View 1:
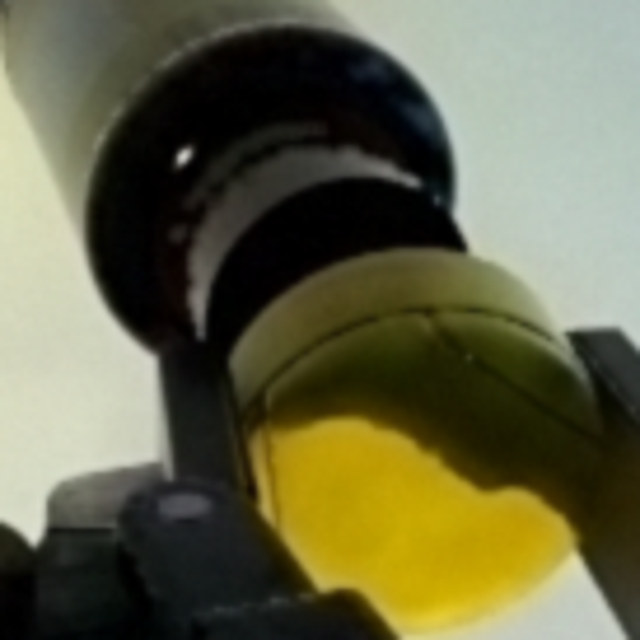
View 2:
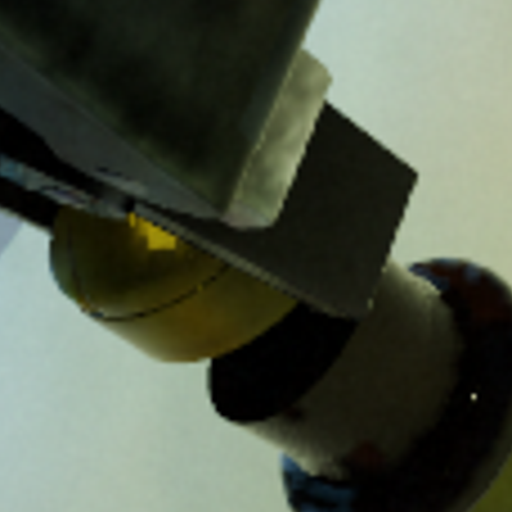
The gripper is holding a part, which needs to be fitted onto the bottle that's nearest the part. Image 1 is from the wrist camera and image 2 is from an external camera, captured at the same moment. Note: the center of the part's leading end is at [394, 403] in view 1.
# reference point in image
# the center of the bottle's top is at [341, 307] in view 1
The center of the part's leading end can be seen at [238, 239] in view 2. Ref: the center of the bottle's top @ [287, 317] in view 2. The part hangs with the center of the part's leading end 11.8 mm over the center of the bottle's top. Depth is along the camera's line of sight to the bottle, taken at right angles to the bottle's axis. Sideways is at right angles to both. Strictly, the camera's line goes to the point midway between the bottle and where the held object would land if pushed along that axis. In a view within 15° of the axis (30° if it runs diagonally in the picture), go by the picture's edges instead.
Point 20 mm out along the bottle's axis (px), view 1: [405, 399]
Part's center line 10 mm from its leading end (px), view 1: [412, 461]
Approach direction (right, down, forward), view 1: [-0.17, -0.44, 0.88]
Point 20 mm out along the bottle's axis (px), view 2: [180, 245]
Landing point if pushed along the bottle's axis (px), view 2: [296, 281]
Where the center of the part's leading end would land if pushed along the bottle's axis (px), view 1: [358, 350]

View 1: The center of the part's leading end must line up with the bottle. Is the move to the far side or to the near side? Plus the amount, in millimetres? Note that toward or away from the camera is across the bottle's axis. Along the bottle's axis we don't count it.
6.3 mm to the near side
